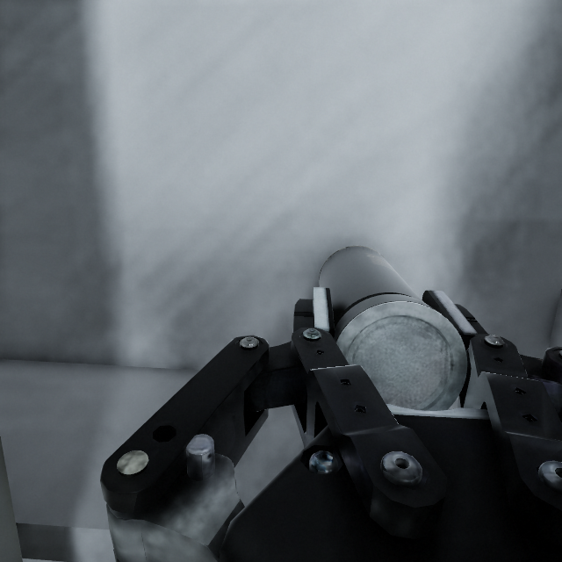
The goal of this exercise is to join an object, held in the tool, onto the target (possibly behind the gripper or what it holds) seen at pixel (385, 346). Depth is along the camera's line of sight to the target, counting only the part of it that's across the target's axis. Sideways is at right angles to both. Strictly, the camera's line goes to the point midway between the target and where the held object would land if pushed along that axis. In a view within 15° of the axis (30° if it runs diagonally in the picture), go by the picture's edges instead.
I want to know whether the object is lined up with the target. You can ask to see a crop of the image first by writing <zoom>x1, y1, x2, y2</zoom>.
<zoom>280, 230, 490, 440</zoom>
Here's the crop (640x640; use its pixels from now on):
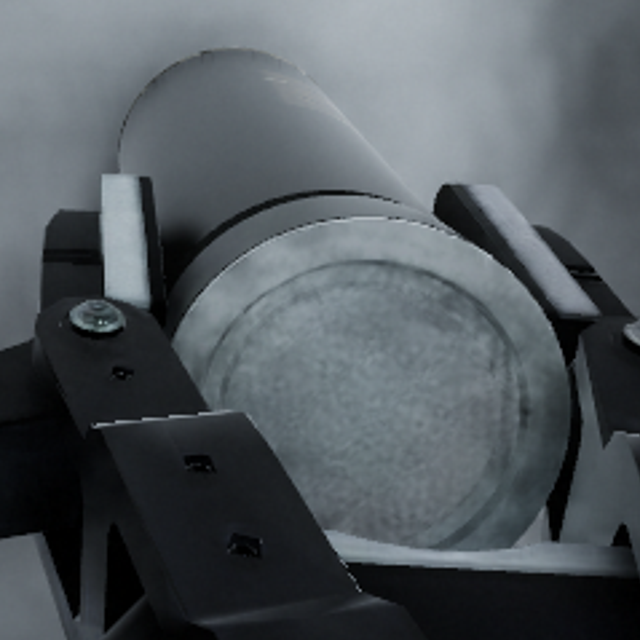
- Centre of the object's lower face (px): [334, 378]
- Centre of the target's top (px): [320, 353]
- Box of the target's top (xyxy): [147, 189, 496, 506]
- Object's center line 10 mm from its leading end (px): [353, 409]
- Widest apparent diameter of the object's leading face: 381 px
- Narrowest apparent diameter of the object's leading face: 355 px
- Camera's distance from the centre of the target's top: 15.4 cm
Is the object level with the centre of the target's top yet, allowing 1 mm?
No
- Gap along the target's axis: 10.8 mm
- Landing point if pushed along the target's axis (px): [316, 337]
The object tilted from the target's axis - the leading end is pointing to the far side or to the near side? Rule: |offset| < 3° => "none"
Far side
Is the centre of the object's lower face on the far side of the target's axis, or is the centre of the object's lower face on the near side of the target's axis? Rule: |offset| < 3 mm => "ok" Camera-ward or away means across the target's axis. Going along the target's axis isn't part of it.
ok
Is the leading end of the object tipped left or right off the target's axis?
Left
